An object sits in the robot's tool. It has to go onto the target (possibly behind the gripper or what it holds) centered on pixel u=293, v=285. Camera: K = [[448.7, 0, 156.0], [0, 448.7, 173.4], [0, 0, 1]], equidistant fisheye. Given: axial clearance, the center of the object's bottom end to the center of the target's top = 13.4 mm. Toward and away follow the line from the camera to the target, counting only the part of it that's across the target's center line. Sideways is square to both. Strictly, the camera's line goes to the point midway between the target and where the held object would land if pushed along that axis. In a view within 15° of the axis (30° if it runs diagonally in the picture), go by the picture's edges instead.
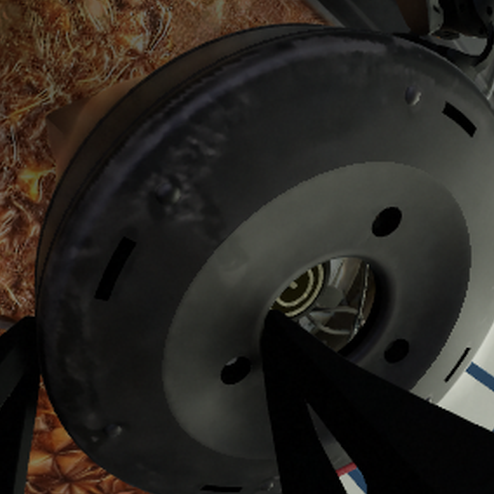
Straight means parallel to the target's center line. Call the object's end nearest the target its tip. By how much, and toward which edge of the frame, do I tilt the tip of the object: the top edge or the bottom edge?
7° toward the bottom edge
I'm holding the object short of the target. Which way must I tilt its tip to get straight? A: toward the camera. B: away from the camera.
A
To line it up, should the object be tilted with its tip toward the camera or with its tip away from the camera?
Tilt it 5° with its tip toward the camera.
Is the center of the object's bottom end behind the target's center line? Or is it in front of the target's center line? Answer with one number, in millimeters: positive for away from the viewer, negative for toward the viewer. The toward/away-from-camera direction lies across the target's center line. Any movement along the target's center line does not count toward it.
-14
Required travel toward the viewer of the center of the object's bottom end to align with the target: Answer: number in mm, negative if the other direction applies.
-14
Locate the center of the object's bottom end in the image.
[293, 283]
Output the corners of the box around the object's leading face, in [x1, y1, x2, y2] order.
[35, 22, 468, 449]
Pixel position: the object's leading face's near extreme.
[96, 123]
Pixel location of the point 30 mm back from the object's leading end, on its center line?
[341, 338]
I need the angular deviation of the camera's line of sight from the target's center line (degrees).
45°
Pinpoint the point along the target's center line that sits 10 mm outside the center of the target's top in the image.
[309, 298]
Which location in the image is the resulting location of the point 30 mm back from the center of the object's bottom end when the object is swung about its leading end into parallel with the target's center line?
[354, 332]
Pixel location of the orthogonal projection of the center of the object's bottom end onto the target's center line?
[315, 302]
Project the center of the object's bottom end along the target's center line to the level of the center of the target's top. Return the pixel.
[271, 266]
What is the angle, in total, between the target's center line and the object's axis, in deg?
8°
